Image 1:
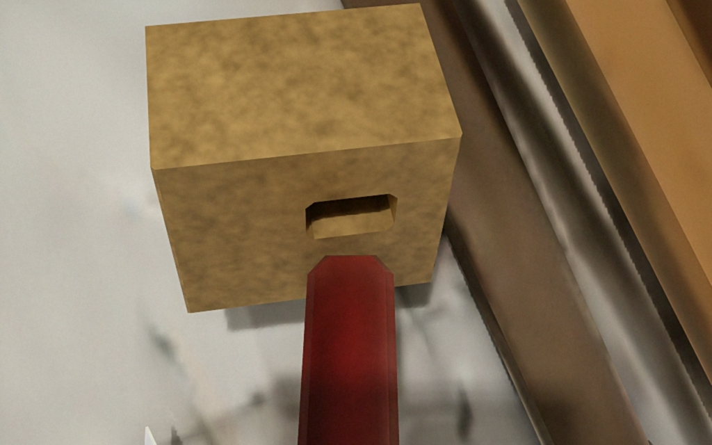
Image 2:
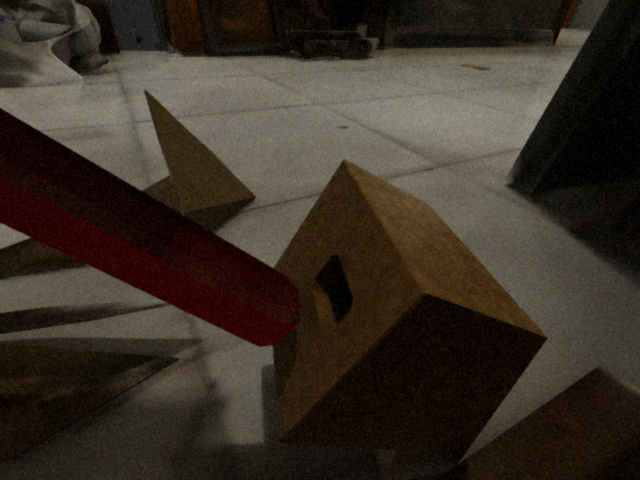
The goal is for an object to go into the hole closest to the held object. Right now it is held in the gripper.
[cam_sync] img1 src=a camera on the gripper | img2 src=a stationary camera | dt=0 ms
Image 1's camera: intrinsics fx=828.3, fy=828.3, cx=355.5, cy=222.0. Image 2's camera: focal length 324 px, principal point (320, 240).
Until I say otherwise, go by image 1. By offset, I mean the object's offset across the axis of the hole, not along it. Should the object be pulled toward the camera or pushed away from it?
pulled
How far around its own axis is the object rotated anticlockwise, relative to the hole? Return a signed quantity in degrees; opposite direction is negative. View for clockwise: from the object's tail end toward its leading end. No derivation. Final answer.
+2
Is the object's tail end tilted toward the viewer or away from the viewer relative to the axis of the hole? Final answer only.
toward
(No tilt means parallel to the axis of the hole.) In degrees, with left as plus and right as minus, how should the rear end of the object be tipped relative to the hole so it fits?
-10°
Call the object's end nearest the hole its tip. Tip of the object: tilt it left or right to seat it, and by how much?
Left by 10°
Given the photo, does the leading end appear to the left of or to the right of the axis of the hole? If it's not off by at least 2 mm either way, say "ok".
left
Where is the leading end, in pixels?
(351, 268)
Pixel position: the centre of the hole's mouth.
(351, 216)
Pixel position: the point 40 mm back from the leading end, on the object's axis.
(348, 410)
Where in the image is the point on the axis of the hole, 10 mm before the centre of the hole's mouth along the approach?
(358, 251)
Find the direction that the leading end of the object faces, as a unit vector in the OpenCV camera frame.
[0.01, -0.73, 0.68]
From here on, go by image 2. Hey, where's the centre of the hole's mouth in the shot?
(330, 292)
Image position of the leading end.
(289, 318)
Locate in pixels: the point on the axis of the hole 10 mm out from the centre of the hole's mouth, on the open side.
(300, 283)
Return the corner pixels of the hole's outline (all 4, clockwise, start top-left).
(335, 250), (355, 304), (324, 340), (310, 284)
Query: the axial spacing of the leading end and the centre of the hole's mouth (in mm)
6 mm
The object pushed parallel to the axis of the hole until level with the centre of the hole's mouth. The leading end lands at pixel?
(305, 322)
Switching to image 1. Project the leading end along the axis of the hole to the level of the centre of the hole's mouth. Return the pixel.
(347, 249)
